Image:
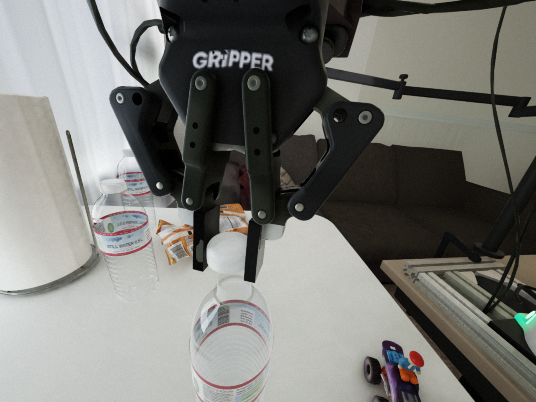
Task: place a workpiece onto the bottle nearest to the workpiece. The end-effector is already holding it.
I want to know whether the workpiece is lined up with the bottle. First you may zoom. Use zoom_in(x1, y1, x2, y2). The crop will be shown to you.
zoom_in(170, 210, 270, 310)
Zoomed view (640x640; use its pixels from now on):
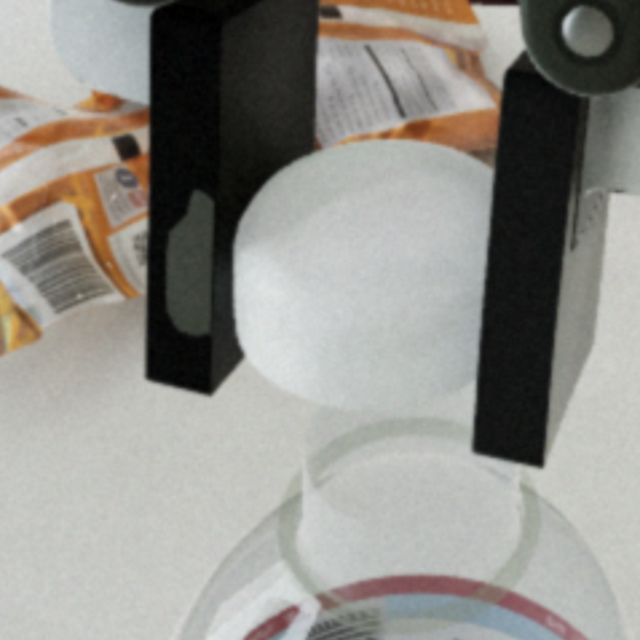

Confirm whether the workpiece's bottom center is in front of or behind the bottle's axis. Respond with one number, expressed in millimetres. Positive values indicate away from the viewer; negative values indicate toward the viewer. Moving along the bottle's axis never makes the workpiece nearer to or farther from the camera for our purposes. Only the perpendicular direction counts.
2.7

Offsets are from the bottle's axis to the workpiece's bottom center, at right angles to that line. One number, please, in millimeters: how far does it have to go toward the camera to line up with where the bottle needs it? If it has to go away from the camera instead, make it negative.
+2.7 mm

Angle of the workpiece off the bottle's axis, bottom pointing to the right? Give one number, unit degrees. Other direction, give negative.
1
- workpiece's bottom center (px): (383, 307)
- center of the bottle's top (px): (414, 441)
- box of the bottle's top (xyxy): [301, 365, 521, 530]
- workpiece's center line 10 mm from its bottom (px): (384, 225)
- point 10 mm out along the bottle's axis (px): (417, 366)
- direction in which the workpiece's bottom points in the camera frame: [-0.08, 0.91, 0.41]
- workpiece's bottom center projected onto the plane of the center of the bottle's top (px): (380, 423)
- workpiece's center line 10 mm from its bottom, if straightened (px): (386, 224)
